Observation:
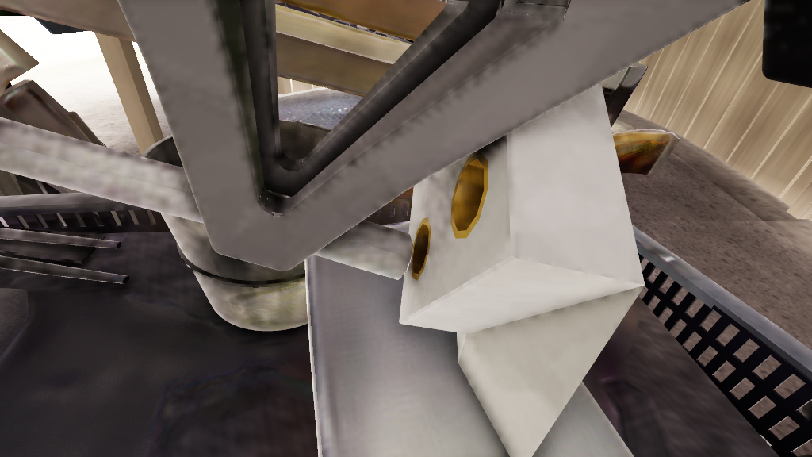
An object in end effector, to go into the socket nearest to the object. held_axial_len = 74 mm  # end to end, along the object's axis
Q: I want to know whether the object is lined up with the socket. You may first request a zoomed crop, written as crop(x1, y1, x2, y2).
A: crop(290, 140, 440, 290)
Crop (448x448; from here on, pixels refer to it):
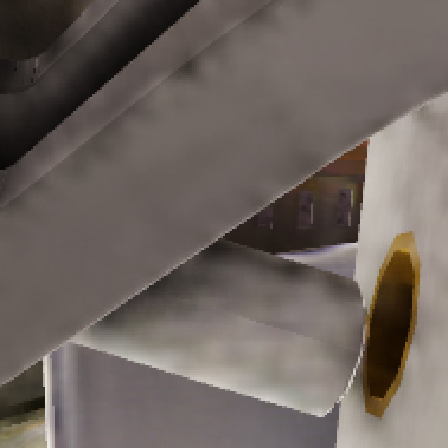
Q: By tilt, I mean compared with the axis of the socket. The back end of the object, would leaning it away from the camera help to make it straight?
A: Yes
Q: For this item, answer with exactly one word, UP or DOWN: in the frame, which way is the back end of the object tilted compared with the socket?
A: UP
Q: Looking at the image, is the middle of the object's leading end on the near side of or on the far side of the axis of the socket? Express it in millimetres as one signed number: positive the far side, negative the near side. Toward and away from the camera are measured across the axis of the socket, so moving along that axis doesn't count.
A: 2.1
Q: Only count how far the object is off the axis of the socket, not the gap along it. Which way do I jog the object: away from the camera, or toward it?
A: toward
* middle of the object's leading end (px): (338, 348)
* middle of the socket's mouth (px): (388, 322)
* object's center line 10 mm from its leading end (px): (220, 313)
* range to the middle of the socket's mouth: 7.8 cm
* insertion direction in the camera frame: [0.96, 0.20, 0.20]
